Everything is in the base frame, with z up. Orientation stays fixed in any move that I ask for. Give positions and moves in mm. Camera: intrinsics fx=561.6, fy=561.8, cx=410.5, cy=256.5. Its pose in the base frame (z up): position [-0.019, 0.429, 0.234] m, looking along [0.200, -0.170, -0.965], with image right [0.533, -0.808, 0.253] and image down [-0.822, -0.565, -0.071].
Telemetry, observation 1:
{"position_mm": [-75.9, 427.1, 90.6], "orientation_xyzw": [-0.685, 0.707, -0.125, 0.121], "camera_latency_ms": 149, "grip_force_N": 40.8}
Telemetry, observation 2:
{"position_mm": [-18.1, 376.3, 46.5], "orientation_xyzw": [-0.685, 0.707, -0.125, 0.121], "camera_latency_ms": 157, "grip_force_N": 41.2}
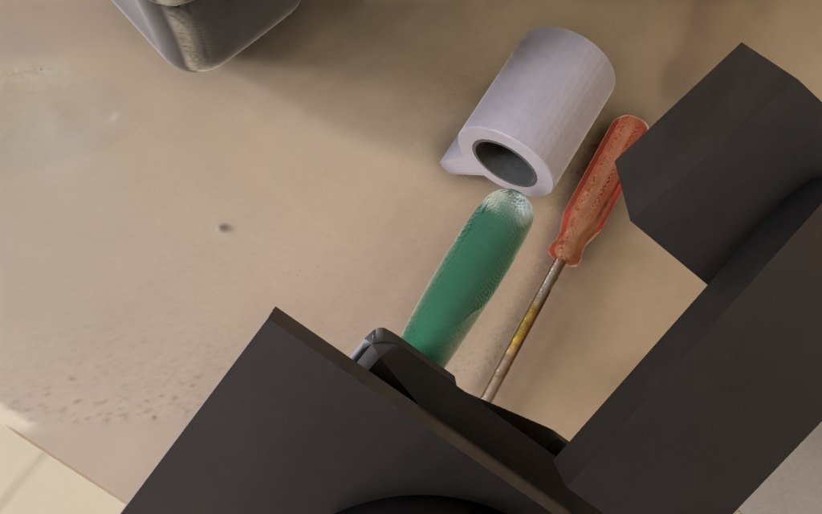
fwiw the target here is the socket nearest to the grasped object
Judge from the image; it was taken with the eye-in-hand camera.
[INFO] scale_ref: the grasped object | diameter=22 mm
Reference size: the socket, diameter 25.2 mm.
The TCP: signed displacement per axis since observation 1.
[57.8, -50.8, -44.1]

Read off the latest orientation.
[-0.685, 0.707, -0.125, 0.121]

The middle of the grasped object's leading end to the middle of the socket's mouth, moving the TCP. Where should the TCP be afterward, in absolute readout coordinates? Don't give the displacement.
[-10.4, 386.8, 43.8]
